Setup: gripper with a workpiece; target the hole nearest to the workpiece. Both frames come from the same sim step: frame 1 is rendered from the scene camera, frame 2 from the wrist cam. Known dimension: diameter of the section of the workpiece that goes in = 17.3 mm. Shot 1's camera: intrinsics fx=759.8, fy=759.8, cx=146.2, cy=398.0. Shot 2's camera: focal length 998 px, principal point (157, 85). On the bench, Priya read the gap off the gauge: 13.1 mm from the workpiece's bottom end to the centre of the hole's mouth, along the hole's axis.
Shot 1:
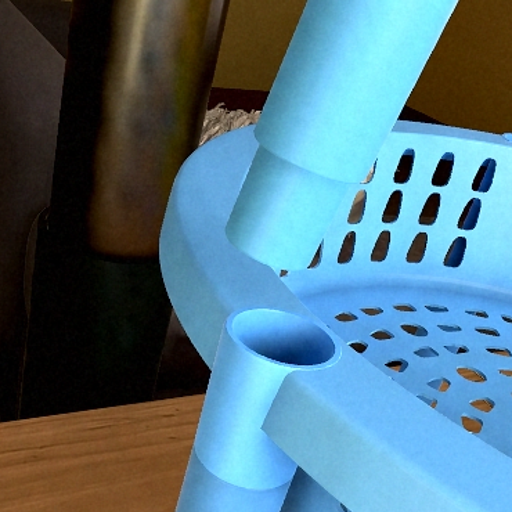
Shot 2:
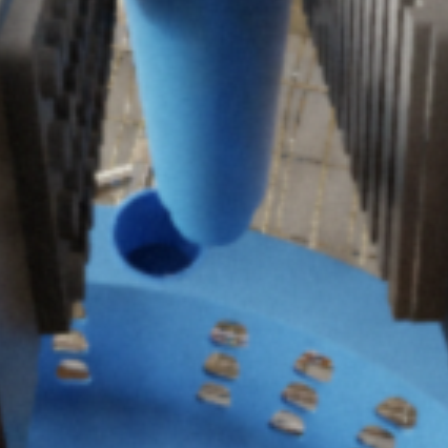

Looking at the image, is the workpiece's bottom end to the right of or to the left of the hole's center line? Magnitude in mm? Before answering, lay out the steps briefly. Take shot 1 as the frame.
Bottom at (266, 248), hole at (283, 335)
Gap along the axis ≈ 13.1 mm
Pushed straight in, it lands at (248, 309)
Its miss has a component of 41.2 px to the left
Scale that way ≈ 5.22 px/mm
Offset = 41.2 / 5.22 = 7.9 mm
=> Left, 7.9 mm
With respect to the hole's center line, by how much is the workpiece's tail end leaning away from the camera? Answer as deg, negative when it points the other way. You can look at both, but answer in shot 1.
3
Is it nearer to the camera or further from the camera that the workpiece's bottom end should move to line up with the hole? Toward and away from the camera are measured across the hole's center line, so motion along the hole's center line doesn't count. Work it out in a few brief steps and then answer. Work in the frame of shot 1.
Shot 1: bottom at (266, 248), hole at (283, 335)
Shot 2: bottom at (212, 207), hole at (159, 233)
Let g be the gap along the axis, d the offset away from shot 1's camera, and s the offset to the right in shot 1
s ≈ -7.9 mm
In shot 1 it looks 14.6 mm out along the axis: 0.89 g + 0.46 d + 0.01 s = 14.6
In shot 2 it looks 6.0 mm out along the axis: 0.42 g - 0.66 d - 0.63 s = 6.0
Solving: g = 13.0 mm, d = 6.7 mm
=> Nearer
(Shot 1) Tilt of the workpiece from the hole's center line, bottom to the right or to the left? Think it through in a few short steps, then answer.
Bottom at (266, 248)
30 mm back along its center line: (340, 88)
If it were straight, that would be at (314, 81)
The difference has a component of 26.8 px to the right
At about 6.08 px/mm, that's 26.8 / 6.08 = 4.4 mm
Its tail end leans asin(4.4 / 30) = 8° that way, so its bottom points to the left
=> Left
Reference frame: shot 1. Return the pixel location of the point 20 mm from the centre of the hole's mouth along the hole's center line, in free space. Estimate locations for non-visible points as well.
(315, 238)
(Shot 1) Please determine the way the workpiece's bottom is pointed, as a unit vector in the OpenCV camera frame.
[-0.33, 0.78, 0.54]
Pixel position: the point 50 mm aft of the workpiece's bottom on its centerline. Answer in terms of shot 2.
(210, 107)
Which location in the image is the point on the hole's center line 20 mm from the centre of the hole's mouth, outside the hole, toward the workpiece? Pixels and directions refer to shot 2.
(162, 191)
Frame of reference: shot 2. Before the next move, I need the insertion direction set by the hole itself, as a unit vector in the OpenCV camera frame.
[-0.02, 0.55, 0.84]
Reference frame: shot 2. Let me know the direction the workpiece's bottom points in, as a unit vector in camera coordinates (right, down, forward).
[0.06, 0.43, 0.90]
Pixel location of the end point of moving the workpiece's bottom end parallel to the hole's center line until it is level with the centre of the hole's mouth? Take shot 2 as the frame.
(208, 233)
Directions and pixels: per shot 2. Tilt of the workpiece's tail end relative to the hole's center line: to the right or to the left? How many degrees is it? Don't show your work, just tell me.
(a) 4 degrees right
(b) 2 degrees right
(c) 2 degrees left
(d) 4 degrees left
d
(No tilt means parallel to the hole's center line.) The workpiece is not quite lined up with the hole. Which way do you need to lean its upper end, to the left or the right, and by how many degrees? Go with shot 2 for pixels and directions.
To the right, 4°
